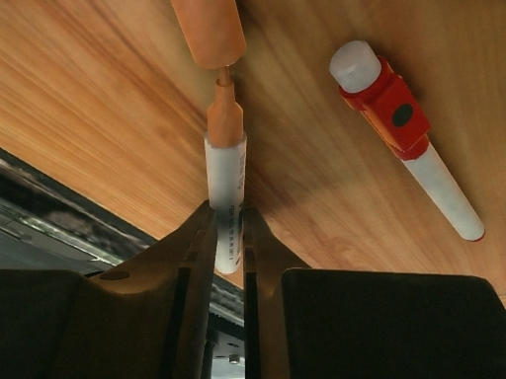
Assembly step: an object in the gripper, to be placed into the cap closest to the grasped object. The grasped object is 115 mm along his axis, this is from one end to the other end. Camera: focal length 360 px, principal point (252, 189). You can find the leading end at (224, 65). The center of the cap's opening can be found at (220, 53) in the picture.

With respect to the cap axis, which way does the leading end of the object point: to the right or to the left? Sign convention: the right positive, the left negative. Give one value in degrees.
15.0
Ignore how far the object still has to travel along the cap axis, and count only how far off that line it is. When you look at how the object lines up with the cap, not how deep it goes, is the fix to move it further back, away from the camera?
No
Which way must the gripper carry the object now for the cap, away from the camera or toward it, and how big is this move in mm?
Toward the camera, 2.1 mm.
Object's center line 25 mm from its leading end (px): (225, 137)
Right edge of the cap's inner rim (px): (242, 45)
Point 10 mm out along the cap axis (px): (231, 87)
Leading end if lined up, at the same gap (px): (225, 70)
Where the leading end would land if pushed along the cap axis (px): (219, 48)
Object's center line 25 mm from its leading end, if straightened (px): (247, 134)
